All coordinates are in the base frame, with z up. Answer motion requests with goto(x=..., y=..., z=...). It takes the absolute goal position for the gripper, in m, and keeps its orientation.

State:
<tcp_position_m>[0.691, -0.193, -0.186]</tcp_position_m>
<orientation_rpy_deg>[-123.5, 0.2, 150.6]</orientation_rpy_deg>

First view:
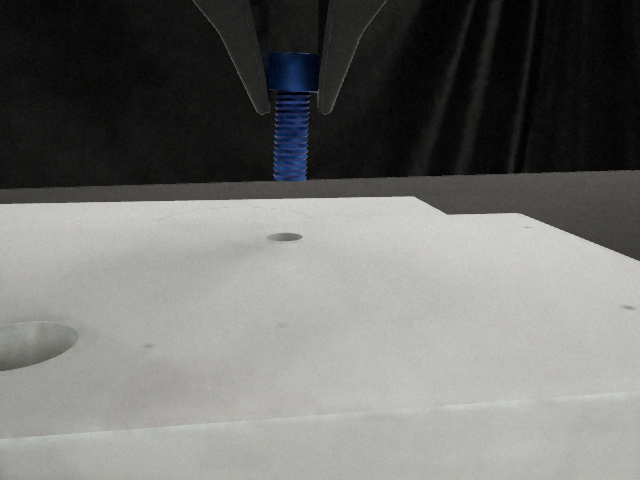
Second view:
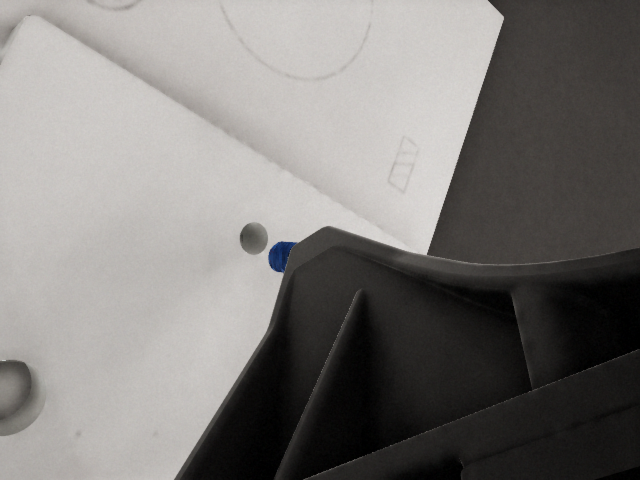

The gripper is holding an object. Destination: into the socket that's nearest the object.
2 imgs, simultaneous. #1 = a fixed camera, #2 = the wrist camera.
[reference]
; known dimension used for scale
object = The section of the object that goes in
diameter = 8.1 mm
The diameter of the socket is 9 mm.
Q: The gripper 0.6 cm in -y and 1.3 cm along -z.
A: goto(x=0.691, y=-0.199, z=-0.199)
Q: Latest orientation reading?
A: [-123.5, 0.2, 150.6]
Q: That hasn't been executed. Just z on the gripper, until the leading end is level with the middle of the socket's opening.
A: goto(x=0.691, y=-0.193, z=-0.201)
